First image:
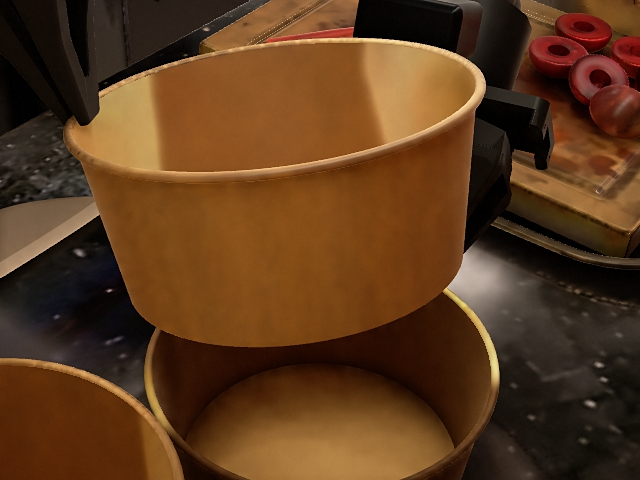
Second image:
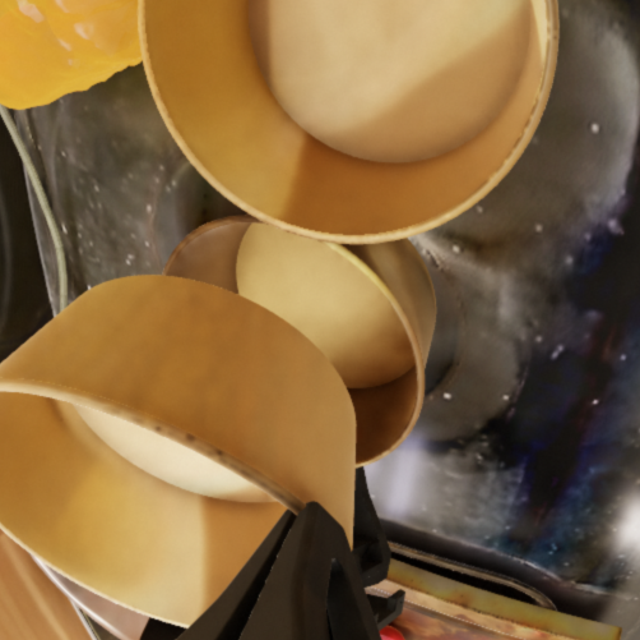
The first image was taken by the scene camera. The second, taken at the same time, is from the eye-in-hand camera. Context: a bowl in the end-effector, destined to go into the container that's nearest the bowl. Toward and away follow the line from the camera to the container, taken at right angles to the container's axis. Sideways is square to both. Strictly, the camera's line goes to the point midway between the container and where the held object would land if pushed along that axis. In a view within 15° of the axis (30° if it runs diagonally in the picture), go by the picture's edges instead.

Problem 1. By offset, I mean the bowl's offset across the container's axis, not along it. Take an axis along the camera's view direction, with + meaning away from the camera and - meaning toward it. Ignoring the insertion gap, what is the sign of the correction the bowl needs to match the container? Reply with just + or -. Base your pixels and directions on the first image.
+

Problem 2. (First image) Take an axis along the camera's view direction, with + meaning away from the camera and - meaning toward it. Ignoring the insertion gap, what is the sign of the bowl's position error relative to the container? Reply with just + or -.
-

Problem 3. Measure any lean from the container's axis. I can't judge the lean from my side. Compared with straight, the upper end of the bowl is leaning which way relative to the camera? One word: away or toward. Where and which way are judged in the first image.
away

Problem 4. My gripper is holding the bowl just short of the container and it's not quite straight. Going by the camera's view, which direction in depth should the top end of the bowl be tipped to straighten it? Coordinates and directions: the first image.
Toward the camera

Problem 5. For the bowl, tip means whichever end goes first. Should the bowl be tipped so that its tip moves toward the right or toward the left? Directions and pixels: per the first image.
Its tip should move toward the left.

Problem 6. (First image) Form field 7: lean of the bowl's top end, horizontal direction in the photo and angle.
Left, 7.6°

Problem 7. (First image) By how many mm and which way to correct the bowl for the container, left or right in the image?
10.7 mm right
